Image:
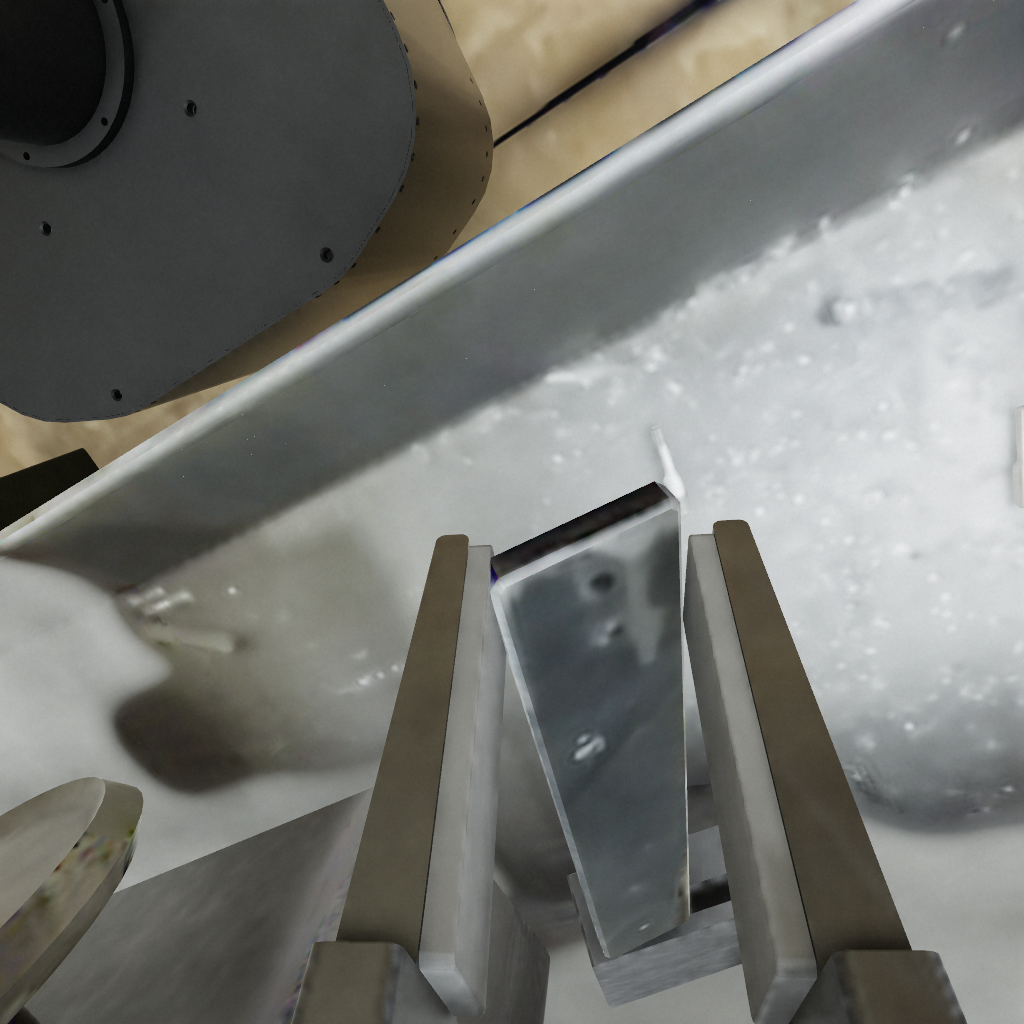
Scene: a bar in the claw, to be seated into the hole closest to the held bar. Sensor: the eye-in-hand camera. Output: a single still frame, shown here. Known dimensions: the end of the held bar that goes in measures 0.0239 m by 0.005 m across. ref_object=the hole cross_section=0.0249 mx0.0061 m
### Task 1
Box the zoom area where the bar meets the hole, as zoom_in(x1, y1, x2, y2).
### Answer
zoom_in(470, 654, 840, 1024)
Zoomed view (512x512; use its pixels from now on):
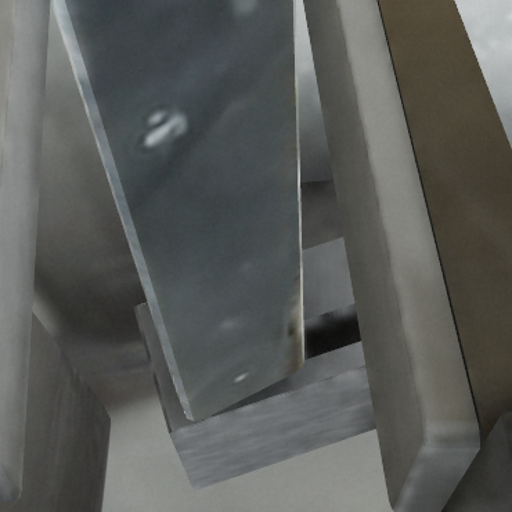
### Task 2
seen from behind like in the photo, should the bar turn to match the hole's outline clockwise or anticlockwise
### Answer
clockwise
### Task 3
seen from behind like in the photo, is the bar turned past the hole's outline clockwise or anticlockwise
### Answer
anticlockwise
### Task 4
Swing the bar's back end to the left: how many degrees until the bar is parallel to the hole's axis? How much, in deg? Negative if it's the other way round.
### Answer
0
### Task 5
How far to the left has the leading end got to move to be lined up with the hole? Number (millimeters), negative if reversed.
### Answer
-14.6
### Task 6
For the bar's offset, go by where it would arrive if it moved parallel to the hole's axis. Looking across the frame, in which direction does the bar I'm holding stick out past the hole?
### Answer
To the left.
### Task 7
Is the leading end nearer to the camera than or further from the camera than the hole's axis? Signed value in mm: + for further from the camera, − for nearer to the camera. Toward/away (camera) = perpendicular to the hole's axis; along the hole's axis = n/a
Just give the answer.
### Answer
-8.6
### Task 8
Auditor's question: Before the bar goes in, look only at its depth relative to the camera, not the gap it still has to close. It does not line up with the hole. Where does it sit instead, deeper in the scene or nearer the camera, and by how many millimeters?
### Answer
Nearer the camera, 8.6 mm
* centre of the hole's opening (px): (322, 333)
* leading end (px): (244, 383)
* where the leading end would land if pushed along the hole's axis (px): (244, 386)
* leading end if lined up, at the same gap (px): (322, 330)
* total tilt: 5°
